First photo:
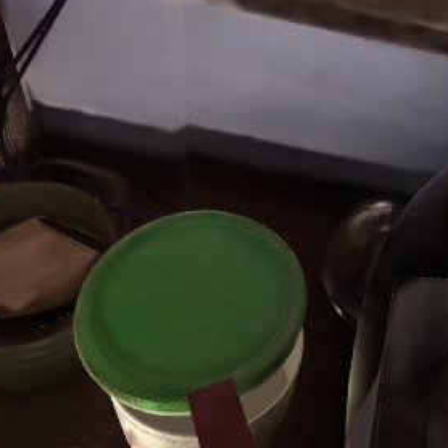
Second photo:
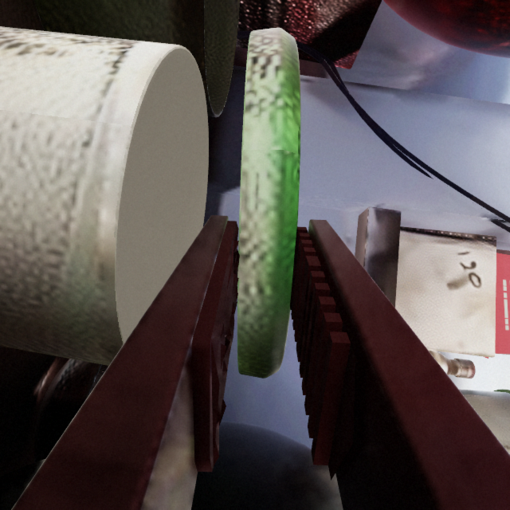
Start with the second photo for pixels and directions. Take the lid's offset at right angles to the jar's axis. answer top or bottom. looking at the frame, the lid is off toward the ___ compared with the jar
top

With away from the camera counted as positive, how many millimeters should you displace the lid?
-4.8 mm

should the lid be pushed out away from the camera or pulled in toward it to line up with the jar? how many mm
pulled in toward the camera, 4.8 mm

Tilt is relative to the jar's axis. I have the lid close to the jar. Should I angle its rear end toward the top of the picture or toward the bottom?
Bottom
